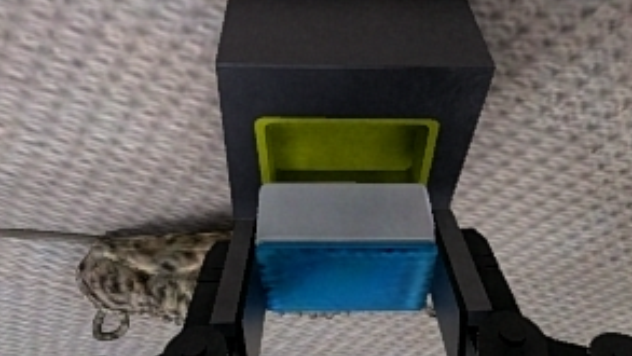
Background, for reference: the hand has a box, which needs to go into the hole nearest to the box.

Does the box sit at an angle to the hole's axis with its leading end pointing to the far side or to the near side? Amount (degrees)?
0 degrees
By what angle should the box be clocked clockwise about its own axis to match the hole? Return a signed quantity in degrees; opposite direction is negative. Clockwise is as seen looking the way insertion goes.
0
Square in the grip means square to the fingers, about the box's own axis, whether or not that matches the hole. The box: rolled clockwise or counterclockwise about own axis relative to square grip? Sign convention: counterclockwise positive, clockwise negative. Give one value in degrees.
-5
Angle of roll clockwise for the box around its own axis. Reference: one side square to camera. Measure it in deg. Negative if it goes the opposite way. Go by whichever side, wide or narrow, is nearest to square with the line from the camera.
5
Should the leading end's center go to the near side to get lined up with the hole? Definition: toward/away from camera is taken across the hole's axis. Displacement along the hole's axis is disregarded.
Yes
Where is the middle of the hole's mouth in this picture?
(345, 163)
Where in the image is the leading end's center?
(342, 216)
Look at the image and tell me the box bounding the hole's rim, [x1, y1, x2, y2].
[264, 122, 434, 199]
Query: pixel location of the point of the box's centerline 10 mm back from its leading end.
(344, 248)
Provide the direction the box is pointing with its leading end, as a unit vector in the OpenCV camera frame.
[-0.02, -0.65, 0.76]
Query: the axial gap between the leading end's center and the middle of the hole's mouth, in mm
16.4
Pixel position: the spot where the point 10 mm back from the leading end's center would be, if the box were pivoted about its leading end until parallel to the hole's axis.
(344, 248)
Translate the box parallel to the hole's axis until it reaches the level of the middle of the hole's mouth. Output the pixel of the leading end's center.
(339, 170)
